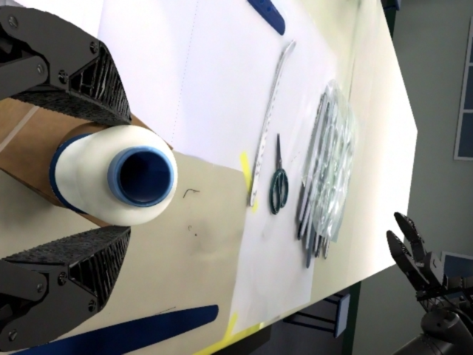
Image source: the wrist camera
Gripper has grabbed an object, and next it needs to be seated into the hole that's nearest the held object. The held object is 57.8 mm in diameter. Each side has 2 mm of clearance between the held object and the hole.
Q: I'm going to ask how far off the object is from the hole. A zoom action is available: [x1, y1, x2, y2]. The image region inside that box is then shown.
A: [0, 100, 250, 350]
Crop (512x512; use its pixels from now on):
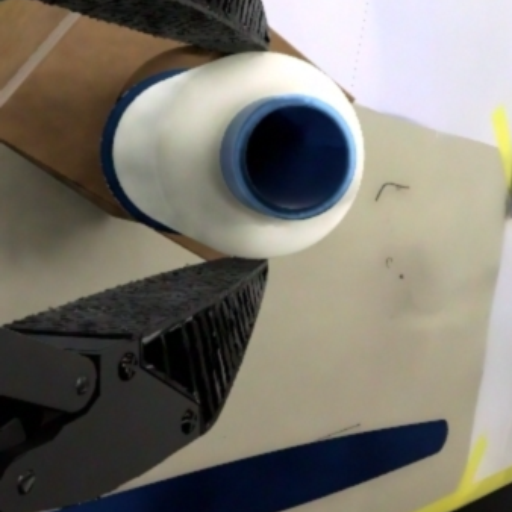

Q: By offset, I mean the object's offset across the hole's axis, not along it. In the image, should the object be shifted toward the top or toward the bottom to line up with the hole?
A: Toward the top

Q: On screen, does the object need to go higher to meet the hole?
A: Yes

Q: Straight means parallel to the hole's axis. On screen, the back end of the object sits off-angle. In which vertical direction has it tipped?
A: Up

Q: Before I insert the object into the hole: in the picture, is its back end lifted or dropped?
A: Lifted

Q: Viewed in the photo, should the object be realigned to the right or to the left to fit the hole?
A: Right

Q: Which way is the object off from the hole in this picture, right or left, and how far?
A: Left, 8.2 mm

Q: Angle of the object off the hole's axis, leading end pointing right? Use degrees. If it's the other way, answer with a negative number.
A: -3

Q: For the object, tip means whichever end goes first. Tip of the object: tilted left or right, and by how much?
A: Left by 3°
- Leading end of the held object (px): (192, 151)
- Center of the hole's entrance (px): (202, 126)
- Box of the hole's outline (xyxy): [112, 45, 282, 203]
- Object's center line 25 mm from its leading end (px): (208, 152)
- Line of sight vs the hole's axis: 16°
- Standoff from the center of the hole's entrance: 23.9 mm
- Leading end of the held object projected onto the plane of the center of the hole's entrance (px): (180, 136)
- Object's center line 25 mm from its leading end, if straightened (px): (206, 170)
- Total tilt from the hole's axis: 14°
